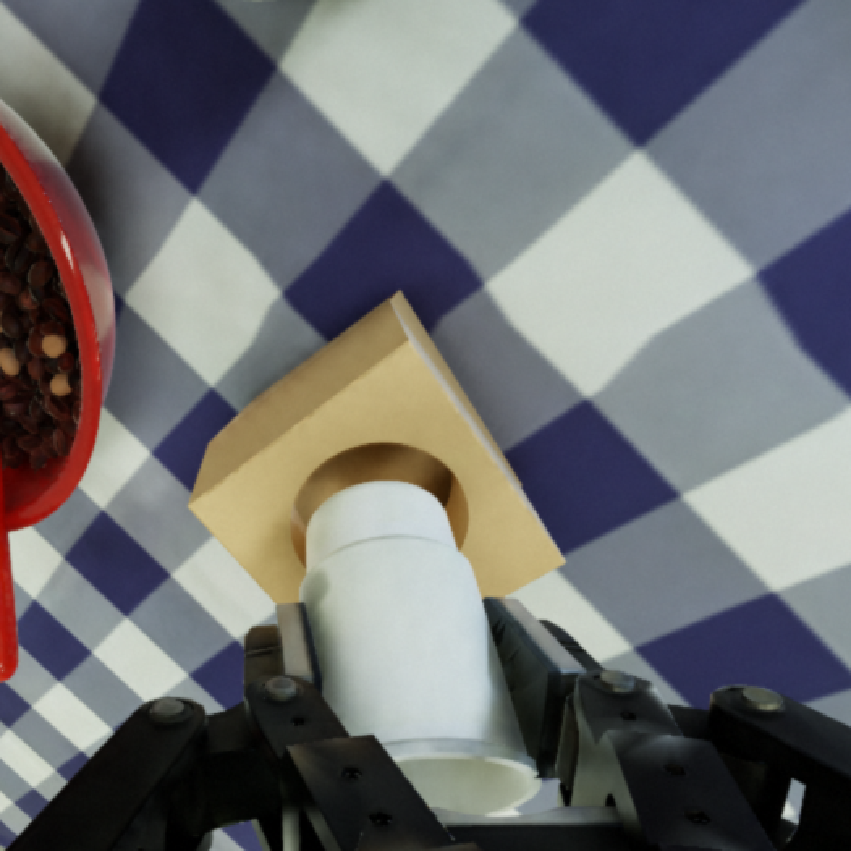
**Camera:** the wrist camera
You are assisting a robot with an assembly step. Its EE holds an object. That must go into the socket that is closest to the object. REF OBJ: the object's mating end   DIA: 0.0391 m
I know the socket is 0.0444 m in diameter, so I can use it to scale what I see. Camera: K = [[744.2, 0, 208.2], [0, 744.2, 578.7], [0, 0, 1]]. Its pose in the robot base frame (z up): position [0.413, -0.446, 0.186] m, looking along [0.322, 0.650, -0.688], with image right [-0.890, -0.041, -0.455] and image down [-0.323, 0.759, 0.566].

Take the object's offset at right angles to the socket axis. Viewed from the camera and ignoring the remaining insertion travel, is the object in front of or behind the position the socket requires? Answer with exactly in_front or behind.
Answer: in_front
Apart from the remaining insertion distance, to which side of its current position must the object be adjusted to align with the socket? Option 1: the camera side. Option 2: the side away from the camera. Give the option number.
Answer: 2
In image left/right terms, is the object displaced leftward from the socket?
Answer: Yes
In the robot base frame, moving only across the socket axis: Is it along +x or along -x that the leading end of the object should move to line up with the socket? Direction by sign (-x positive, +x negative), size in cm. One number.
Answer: 0.27
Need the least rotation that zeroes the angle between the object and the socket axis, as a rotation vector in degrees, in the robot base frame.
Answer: [23, 8, 10]
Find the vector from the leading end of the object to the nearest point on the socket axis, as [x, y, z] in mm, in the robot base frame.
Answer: [-2.7, 5.2, 0.0]
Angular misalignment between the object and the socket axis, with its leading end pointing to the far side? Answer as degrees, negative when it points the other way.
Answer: -26
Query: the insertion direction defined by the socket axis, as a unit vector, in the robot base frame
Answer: [0.33, 0.17, -0.93]
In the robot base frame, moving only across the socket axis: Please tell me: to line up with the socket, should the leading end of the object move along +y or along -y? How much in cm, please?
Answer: 0.52 cm +y
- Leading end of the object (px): (373, 516)
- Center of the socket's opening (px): (377, 525)
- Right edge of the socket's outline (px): (468, 509)
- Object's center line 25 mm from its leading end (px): (386, 603)
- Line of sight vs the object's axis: 52°
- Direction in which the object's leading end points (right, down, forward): [0.00, -0.83, 0.56]
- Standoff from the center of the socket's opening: 0.64 cm
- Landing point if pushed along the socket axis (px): (371, 505)
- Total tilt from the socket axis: 26°
